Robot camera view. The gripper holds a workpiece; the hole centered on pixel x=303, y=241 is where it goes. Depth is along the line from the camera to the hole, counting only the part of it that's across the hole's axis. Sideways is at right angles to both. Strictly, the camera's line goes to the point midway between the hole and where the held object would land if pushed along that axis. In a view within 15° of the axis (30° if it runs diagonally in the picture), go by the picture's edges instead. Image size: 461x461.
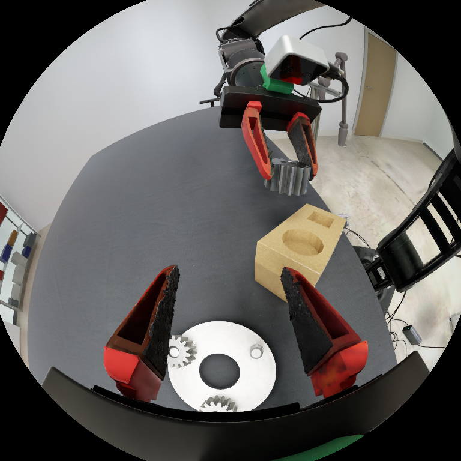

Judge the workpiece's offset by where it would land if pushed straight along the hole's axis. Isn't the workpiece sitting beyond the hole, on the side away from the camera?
Yes
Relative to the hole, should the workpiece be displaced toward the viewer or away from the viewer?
Toward the viewer
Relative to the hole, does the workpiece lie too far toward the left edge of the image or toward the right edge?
It lies too far toward the left edge.
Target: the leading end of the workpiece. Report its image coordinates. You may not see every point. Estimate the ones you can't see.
(285, 187)
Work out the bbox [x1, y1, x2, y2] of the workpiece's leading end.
[264, 180, 306, 195]
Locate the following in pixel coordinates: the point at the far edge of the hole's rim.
(304, 230)
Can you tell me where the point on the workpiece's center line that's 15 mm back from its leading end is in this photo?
(287, 172)
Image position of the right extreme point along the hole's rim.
(323, 246)
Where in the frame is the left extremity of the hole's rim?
(282, 235)
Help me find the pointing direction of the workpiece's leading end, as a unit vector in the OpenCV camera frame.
[0.01, 0.82, 0.57]
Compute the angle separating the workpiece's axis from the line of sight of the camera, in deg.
72
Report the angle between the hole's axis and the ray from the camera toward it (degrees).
56
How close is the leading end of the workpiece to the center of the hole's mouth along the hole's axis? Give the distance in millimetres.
44.6 mm
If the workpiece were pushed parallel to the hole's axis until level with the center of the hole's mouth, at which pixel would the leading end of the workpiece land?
(279, 226)
